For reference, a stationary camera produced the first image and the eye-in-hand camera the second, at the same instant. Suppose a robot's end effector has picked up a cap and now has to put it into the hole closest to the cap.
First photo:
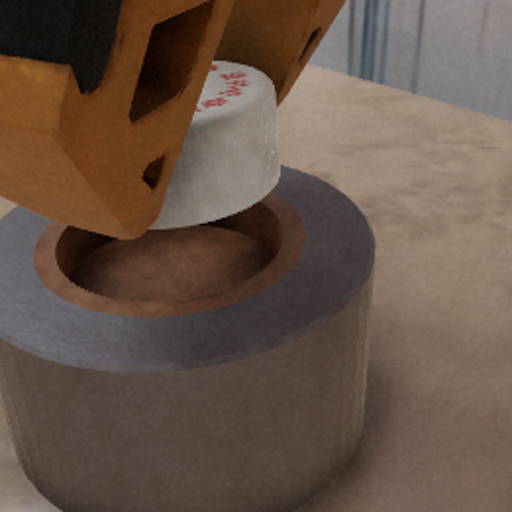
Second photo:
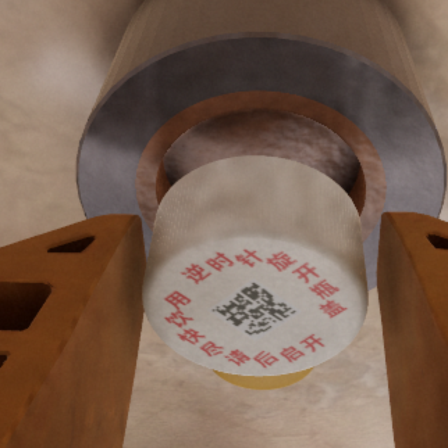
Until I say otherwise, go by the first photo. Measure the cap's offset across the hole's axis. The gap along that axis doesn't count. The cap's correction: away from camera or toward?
Away from the camera.

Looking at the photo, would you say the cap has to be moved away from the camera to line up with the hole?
Yes

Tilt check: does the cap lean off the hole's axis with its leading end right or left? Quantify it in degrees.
Right, 1.0°

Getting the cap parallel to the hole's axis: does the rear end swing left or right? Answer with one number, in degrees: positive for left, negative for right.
-1.0

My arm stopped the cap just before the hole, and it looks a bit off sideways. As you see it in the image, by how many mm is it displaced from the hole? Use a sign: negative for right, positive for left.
-1 mm

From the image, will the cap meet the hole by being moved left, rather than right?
Yes

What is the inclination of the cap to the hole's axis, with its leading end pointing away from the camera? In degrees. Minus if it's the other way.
-1.3

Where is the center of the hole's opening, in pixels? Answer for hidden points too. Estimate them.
[168, 236]

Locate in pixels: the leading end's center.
[172, 178]

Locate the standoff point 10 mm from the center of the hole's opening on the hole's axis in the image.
[161, 175]

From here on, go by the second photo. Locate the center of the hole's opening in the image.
[260, 194]

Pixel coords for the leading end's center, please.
[257, 233]

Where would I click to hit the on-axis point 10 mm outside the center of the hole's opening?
[259, 242]

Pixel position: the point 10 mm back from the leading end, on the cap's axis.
[255, 292]

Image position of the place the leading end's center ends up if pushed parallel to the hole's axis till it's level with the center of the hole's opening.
[259, 186]

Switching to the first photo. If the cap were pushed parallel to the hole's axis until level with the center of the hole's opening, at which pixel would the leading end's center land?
[178, 237]

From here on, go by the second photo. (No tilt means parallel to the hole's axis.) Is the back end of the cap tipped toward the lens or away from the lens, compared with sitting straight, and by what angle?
Away from the lens, 1.5°

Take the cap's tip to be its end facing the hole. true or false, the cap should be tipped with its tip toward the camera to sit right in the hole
false

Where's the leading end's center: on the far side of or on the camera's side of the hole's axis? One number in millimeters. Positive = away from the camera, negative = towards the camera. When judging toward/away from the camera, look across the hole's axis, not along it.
-2

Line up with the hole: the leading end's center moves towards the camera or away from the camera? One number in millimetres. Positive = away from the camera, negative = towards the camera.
2
